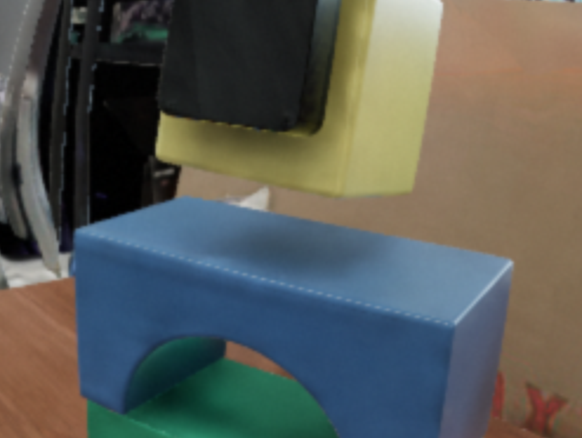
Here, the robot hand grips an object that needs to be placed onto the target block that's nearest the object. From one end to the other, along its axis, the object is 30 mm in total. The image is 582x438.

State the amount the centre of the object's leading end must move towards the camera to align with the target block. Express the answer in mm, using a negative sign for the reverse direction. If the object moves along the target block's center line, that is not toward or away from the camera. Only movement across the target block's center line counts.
0.5

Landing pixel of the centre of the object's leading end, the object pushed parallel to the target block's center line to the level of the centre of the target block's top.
x=286, y=243

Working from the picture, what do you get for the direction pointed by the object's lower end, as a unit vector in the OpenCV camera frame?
[-0.15, 0.98, 0.08]

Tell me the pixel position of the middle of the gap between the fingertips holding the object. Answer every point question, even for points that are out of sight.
x=298, y=136

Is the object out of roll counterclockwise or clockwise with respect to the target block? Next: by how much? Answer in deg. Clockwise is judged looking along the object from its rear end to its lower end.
Counterclockwise, 1°

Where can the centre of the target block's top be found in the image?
x=289, y=244

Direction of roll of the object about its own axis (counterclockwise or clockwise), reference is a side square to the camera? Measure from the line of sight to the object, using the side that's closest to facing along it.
Clockwise

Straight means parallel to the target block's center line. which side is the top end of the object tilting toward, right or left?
right

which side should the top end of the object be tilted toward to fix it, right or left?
left

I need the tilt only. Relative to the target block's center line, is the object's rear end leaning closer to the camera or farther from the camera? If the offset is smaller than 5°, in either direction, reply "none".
Farther

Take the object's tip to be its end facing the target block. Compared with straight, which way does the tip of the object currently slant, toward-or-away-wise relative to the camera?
Toward the camera

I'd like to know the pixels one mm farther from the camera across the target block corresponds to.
2.1

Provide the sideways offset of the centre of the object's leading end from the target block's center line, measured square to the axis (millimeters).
0.6 mm
